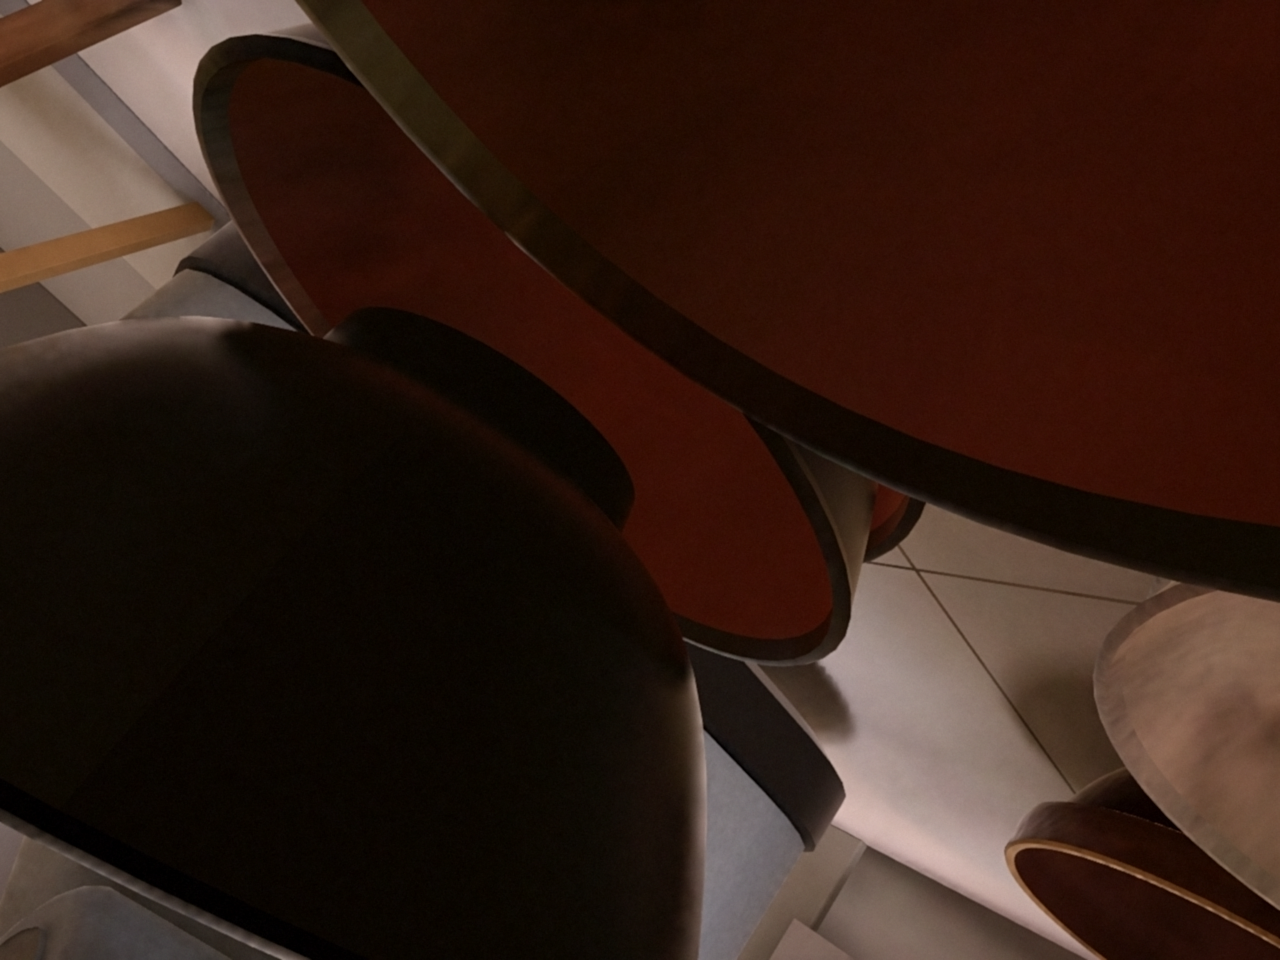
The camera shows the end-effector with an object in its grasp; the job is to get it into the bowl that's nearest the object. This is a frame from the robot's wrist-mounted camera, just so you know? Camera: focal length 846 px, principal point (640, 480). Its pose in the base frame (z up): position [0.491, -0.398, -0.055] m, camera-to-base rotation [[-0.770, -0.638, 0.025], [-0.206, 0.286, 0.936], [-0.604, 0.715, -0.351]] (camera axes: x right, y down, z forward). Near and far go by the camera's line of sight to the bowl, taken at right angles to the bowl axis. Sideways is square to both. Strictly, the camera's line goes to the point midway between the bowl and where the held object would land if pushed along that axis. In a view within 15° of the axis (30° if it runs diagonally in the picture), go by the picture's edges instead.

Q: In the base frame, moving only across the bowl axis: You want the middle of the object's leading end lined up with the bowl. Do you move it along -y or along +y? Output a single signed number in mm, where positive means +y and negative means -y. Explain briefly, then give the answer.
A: Move right ≈ 1.5 mm, along [-0.98, 0.20, 0.00]
Move farther from the camera ≈ 6.1 mm, along [0.20, 0.98, 0.00]
y: 1.5 × 0.2 + 6.1 × 0.98 = 6.3 mm
=> 6.3
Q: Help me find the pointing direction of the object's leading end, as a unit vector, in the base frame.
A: [0.18, 0.04, -0.98]
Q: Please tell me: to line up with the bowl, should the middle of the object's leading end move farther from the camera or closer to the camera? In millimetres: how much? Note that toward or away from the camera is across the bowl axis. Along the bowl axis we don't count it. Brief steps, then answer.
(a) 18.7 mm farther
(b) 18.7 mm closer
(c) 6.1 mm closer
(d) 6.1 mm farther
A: Leading end at (488, 423), bowl at (506, 419)
Gap along the axis ≈ 4.4 mm
Pushed straight in, it lands at (507, 404)
Its miss has a component of 12.1 px closer to the camera
Scale that way ≈ 1.99 px/mm
Offset = 12.1 / 1.99 = 6.1 mm
=> d
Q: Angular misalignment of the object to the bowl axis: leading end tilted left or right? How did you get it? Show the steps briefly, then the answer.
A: Leading end at (488, 423)
50 mm back along its center line: (284, 728)
If it were straight, that would be at (231, 690)
The difference has a component of 64.5 px right
At about 7.87 px/mm, that's 64.5 / 7.87 = 8.2 mm
Its back end leans asin(8.2 / 50) = 9° that way, so its leading end points left
=> left
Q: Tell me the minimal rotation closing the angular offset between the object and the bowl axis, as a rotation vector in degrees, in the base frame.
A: [-2, 10, 0]
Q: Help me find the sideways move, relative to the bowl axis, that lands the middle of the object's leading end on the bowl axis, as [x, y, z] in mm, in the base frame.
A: [-0.2, 6.3, 0.0]
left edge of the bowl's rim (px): (211, 142)
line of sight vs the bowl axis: 72°
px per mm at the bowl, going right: 6.4
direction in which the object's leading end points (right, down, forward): [0.45, -0.81, 0.38]
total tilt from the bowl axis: 10°
